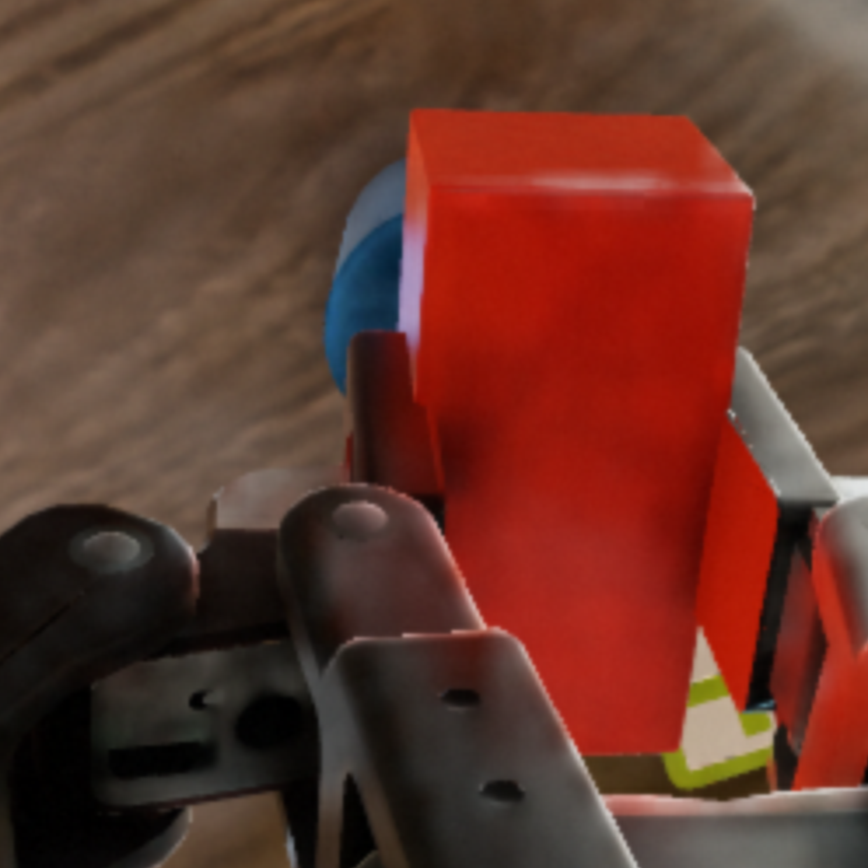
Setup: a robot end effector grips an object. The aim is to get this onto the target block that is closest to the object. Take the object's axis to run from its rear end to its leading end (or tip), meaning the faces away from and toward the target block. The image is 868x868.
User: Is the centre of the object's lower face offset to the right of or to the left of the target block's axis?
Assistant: right

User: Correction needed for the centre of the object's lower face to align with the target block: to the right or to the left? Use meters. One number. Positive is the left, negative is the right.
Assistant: 0.0081
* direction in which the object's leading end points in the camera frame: [-0.07, -0.20, 0.98]

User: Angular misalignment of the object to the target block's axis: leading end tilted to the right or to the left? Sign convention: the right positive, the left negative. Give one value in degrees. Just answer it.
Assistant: -4

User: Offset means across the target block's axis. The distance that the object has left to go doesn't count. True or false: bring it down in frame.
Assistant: False
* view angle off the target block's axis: 12°
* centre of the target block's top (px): [453, 331]
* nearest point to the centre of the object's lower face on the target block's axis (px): [455, 345]
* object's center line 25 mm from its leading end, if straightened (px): [548, 438]

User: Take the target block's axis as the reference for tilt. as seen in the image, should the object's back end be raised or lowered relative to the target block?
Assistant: it should be raised.

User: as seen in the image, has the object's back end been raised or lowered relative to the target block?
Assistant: it's been lowered.

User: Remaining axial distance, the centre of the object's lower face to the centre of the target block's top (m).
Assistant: Can't tell exactly when looking along the axis: about 0.0000 to 0.0130 m. A side view would help.
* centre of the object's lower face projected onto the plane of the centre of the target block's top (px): [525, 361]
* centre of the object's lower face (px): [529, 376]
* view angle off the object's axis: 25°
